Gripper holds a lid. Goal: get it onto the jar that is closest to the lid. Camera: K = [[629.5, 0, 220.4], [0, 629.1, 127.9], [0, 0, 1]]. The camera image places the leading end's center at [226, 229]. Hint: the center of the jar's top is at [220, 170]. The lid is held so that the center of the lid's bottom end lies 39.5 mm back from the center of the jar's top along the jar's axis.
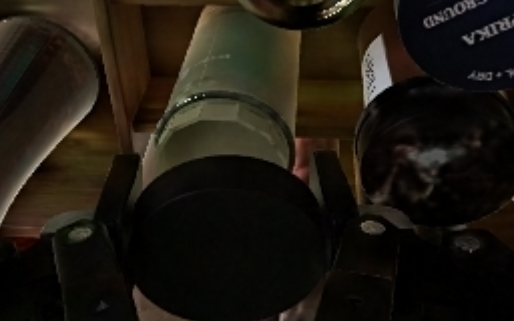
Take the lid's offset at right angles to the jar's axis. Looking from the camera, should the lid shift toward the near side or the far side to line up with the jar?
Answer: Far side

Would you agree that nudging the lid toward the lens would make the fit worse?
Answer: Yes

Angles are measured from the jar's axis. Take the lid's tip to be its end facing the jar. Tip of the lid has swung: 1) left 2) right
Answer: 1

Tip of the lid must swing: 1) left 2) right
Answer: 2

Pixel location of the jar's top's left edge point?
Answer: [153, 158]

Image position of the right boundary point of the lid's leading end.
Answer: [320, 237]

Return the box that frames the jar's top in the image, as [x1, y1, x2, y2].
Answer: [155, 115, 287, 220]

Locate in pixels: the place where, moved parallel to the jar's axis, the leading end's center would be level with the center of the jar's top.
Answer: [242, 140]

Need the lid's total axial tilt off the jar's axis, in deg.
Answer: 8
